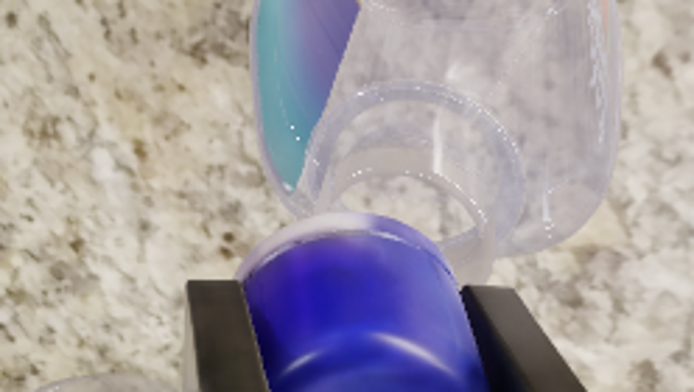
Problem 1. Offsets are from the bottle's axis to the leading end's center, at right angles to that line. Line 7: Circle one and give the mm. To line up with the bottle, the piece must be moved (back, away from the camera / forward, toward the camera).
Forward, toward the camera, 5 mm

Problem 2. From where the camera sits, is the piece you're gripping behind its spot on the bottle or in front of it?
Behind

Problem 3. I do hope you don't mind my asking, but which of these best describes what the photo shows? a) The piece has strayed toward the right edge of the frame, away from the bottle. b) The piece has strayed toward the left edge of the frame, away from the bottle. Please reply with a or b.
b

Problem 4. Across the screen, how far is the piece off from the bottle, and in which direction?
6 mm to the left

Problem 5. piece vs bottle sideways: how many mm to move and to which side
6 mm, right

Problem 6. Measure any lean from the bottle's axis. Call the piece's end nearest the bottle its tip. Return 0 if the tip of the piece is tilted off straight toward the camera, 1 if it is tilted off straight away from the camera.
0

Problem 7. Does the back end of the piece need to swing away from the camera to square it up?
No

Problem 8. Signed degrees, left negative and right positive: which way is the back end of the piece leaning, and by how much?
+17°

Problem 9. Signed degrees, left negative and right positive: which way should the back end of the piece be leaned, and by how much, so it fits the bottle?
-17°

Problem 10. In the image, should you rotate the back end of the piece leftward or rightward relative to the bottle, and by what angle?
Leftward, 17°
